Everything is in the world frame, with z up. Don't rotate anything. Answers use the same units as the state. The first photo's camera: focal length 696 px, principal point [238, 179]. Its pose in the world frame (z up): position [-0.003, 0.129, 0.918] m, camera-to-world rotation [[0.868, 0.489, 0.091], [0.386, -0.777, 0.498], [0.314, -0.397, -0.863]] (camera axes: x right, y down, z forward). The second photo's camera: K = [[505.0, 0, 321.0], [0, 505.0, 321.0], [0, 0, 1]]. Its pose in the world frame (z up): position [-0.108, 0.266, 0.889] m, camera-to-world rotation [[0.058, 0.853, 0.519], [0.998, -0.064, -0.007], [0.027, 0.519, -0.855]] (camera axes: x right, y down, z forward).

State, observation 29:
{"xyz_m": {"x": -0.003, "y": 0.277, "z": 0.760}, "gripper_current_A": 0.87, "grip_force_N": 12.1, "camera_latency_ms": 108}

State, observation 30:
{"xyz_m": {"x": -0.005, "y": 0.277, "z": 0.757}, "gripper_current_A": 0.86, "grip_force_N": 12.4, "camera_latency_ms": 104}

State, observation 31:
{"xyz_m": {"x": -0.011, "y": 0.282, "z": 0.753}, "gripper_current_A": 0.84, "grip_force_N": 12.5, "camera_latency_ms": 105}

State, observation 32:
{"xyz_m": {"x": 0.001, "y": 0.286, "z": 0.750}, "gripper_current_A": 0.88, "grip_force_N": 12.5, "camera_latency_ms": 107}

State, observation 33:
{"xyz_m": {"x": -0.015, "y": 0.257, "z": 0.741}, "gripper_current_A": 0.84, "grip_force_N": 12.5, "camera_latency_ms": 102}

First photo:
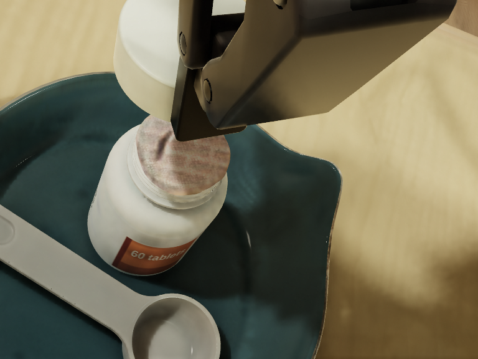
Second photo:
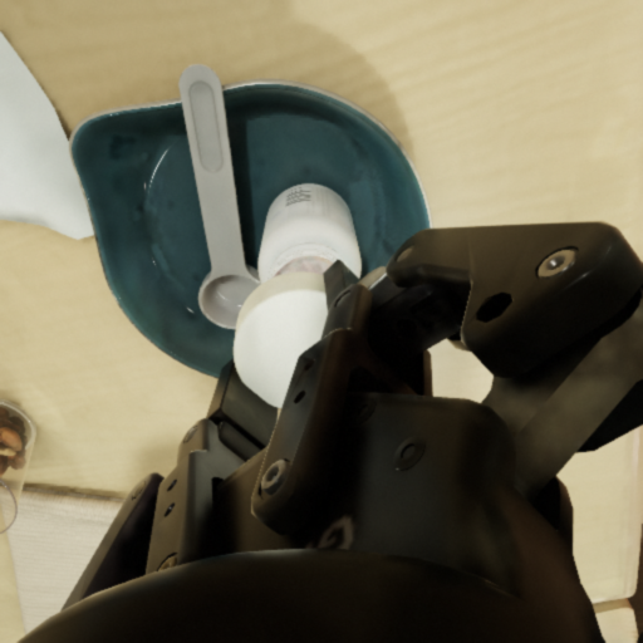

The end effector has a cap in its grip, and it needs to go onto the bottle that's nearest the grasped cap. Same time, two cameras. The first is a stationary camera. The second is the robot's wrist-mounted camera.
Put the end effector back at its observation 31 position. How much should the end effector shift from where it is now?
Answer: {"x": 0.004, "y": 0.025, "z": 0.012}

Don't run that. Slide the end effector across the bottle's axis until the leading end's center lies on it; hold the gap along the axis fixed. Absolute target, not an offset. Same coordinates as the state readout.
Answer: {"x": -0.002, "y": 0.260, "z": 0.741}
